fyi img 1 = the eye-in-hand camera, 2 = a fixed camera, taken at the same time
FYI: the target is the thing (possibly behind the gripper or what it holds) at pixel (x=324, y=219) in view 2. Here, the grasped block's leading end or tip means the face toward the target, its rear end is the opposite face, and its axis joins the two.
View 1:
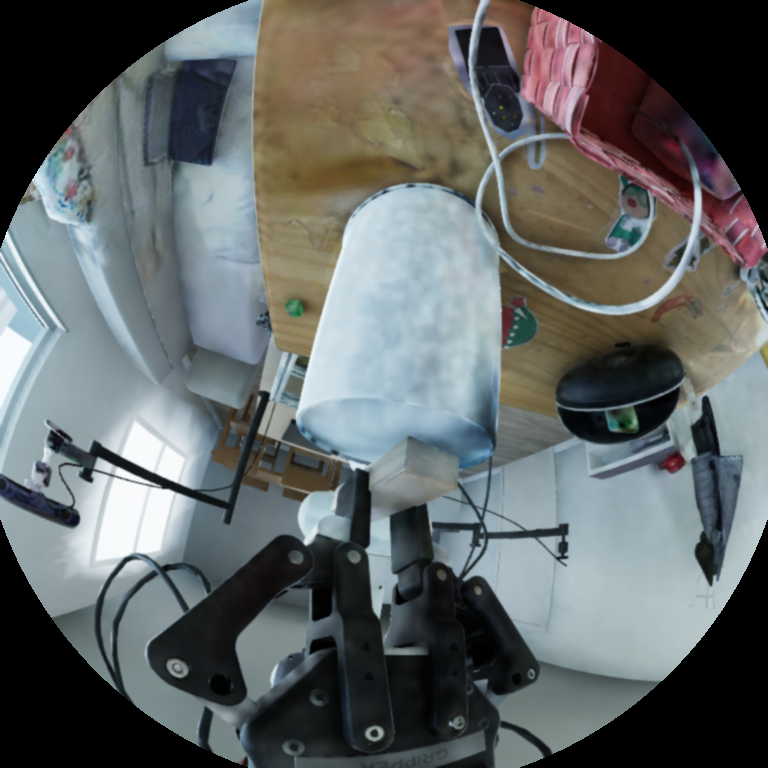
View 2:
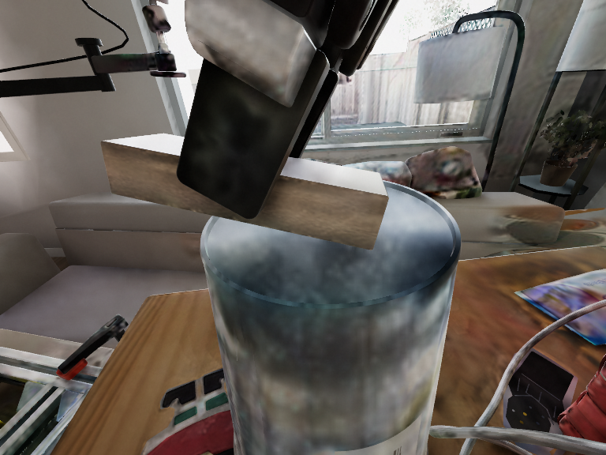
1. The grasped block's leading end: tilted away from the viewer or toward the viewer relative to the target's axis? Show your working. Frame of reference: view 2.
Leading end at (250, 205)
10 mm back along its center line: (252, 174)
If it were straight, that would be at (244, 174)
The difference has a component of 0.5 px away from the viewer
At about 1.13 px/mm, that's 0.5 / 1.13 = 0.4 mm
Its rear end leans asin(0.4 / 10) = 2° that way, so its leading end points toward the viewer
So: Toward
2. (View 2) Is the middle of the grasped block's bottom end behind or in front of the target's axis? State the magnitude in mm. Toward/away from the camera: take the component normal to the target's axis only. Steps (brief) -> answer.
View 2: leading end at (250, 205), target at (324, 219)
View 1: leading end at (386, 476), target at (394, 442)
Let g be the gap along the axis, d the offset away from view 2's camera, and s the offset to the right in view 2
s ≈ -23.7 mm
In view 2 it looks 5.2 mm out along the axis: 0.87 g + 0.48 d + 0.08 s = 5.2
In view 1 it looks -1.2 mm across the axis (right is positive): -0.99 d + 0.17 s = -1.2
Solving: g = 9.7 mm, d = -2.9 mm
So: In front, 2.9 mm
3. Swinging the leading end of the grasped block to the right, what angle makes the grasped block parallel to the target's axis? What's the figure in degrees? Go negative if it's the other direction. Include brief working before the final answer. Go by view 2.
Leading end at (250, 205)
10 mm back along its center line: (252, 174)
If it were straight, that would be at (244, 174)
The difference has a component of 7.2 px to the right
At about 3.42 px/mm, that's 7.2 / 3.42 = 2.1 mm
Its rear end leans asin(2.1 / 10) = 12° that way, so its leading end points to the left
So: 12
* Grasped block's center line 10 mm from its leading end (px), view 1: (383, 495)
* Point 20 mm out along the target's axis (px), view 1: (387, 489)
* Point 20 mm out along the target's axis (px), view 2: (322, 163)
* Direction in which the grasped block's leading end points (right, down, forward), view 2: [-0.14, 0.88, 0.45]
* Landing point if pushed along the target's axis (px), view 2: (255, 231)
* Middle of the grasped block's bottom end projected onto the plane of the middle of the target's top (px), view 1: (389, 457)
